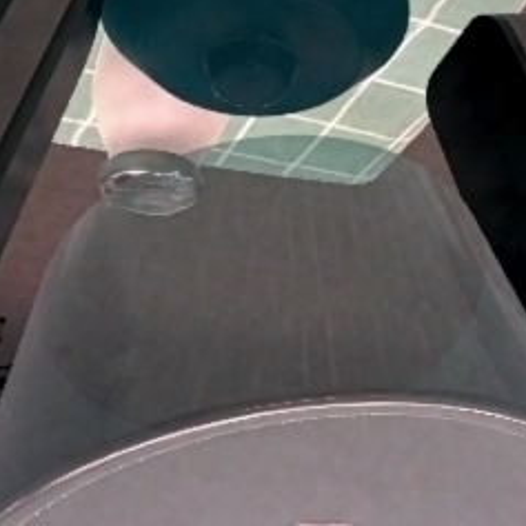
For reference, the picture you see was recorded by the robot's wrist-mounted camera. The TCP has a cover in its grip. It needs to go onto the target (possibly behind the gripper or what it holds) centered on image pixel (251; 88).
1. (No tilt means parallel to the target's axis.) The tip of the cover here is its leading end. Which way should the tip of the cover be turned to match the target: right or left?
Right
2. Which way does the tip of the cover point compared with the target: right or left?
Left
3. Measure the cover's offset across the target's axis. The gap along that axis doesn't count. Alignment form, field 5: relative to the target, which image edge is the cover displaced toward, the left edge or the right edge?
Right edge
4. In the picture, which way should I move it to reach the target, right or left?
left
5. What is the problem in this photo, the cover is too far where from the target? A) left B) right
B
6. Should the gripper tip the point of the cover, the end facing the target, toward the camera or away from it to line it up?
Toward the camera
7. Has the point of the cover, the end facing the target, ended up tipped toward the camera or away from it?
Away from it
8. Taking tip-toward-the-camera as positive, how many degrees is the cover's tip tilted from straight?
-19 degrees
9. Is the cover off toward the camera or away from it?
away
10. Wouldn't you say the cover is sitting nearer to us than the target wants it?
No
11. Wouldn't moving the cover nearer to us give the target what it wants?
Yes
